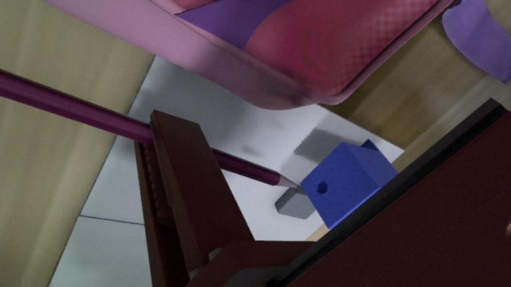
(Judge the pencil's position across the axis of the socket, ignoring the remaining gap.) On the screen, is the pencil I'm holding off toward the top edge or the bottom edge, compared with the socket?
bottom
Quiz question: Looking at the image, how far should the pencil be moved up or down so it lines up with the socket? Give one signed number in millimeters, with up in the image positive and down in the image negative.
+1.2 mm
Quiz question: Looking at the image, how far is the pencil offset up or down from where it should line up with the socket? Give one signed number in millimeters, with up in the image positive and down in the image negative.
-1.2 mm
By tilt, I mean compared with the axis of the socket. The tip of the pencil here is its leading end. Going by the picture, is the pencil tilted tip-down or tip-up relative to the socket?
tip-down
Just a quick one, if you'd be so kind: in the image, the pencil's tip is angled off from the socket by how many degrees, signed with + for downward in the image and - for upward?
+11°
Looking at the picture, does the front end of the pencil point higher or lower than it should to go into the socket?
lower
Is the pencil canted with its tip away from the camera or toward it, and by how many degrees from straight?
Tip toward the camera, 5°
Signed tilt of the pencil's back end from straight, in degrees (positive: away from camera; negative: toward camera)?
+5°
